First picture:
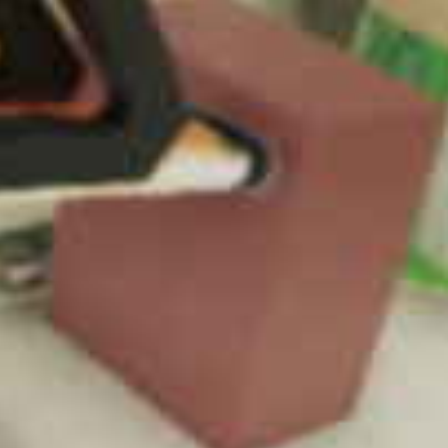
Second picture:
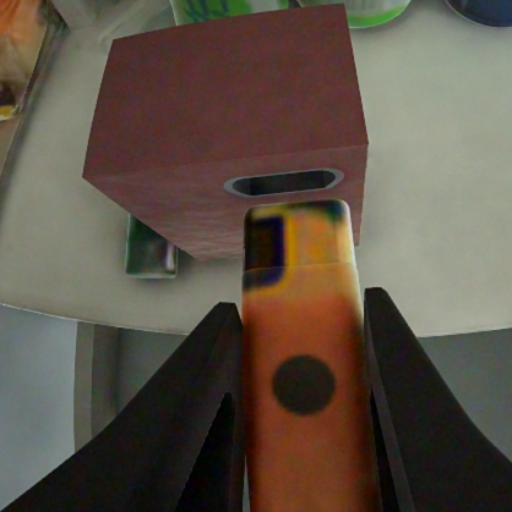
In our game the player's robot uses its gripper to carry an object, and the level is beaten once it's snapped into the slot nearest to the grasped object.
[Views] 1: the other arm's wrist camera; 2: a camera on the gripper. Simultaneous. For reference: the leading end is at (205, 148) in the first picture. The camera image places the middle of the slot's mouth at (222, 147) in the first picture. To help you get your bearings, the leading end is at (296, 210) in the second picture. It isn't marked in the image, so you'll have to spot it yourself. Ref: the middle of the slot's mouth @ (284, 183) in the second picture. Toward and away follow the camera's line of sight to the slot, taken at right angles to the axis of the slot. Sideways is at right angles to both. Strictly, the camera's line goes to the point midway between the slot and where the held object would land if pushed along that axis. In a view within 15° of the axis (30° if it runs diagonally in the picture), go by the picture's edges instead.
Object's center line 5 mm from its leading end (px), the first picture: (186, 148)
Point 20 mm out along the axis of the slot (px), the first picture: (142, 163)
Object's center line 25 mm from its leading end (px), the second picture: (302, 326)
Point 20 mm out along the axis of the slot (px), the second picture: (290, 271)
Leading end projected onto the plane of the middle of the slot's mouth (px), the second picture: (293, 178)
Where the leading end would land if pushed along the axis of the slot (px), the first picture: (234, 142)
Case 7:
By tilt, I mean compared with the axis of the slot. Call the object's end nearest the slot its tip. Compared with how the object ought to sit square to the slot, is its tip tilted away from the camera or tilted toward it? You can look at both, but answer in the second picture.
Away from the camera
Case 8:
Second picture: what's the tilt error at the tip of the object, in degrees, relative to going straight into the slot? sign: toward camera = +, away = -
-9°
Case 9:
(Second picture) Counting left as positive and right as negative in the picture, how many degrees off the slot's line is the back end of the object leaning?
2°
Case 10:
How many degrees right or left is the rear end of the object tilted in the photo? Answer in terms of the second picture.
2° left.
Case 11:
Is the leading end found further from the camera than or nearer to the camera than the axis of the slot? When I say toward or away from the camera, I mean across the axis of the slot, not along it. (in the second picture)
Nearer
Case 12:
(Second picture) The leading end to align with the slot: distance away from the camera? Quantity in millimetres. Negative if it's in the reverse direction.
2.4
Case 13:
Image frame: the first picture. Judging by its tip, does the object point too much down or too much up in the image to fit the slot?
down
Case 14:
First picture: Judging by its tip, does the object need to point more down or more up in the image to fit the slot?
up
